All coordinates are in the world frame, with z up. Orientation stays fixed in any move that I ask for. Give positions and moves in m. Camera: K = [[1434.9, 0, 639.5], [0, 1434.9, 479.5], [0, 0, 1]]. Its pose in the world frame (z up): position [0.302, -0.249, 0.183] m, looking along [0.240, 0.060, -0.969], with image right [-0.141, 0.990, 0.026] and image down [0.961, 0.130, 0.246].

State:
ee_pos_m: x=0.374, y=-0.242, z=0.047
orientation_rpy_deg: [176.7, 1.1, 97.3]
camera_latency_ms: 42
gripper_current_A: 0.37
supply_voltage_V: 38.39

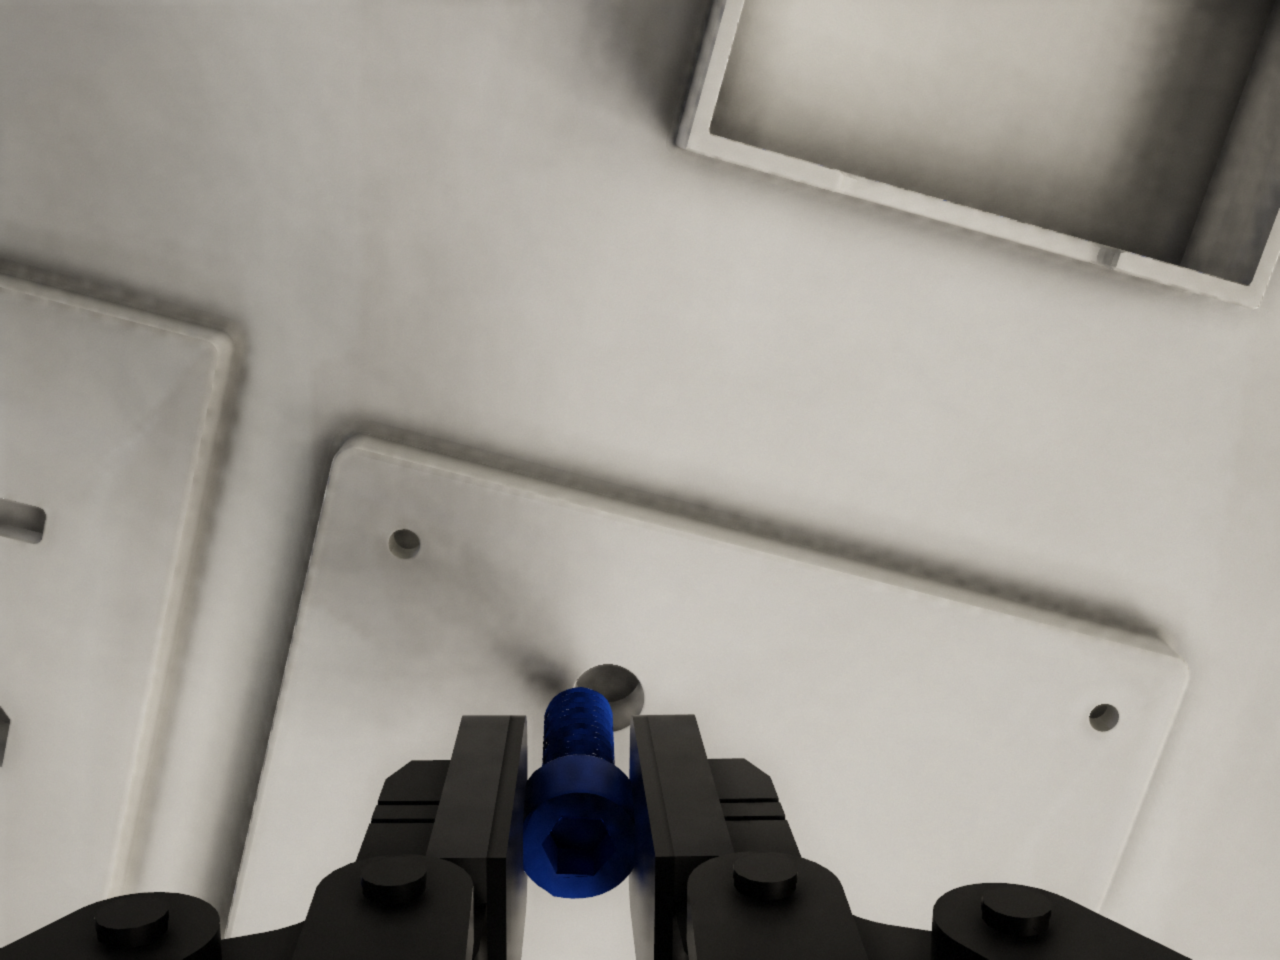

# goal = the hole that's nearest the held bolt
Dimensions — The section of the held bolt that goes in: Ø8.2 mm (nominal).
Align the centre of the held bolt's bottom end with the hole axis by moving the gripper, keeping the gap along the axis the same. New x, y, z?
x=0.374, y=-0.238, z=0.047

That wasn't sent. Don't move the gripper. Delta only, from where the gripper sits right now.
x=0.000, y=0.000, z=0.000
